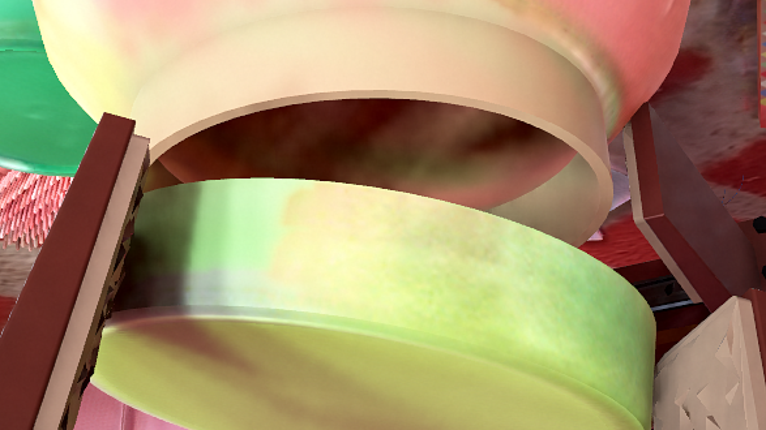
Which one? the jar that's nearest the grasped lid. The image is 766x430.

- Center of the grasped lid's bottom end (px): (371, 308)
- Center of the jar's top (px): (370, 217)
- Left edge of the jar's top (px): (124, 221)
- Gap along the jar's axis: 0.0170 m
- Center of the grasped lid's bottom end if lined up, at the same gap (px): (371, 317)
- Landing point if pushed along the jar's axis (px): (369, 206)
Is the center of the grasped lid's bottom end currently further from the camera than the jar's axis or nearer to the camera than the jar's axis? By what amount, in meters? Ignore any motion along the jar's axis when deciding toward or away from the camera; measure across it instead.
Nearer, 0.0040 m
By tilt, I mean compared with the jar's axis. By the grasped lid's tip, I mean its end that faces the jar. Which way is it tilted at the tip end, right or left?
right
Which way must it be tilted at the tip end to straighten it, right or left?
left
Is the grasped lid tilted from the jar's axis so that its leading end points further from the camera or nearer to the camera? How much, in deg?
Nearer, 0.6°
